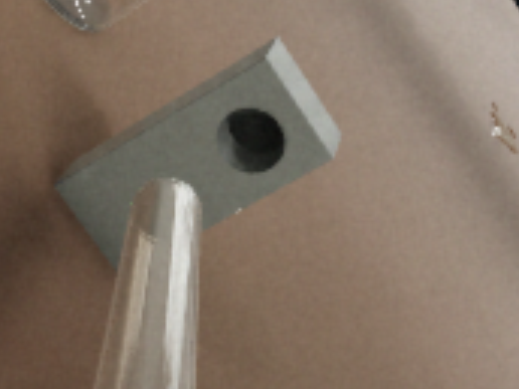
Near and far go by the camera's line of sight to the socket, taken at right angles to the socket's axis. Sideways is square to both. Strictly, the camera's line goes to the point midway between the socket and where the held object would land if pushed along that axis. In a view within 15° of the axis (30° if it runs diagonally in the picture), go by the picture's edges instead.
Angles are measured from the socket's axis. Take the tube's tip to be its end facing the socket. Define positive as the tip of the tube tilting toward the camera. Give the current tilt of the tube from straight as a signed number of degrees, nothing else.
-10

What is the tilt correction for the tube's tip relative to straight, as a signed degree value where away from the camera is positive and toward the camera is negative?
-10°

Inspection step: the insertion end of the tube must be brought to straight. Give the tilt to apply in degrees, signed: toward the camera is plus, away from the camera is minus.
10°

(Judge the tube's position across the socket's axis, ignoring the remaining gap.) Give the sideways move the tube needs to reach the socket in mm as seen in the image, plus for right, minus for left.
+10.8 mm

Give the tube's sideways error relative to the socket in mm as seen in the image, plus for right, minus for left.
-10.8 mm

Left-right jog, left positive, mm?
-10.8 mm

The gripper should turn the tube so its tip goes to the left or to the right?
So the tip goes to the right.

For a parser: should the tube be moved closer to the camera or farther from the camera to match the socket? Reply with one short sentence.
It should be moved closer to the camera.
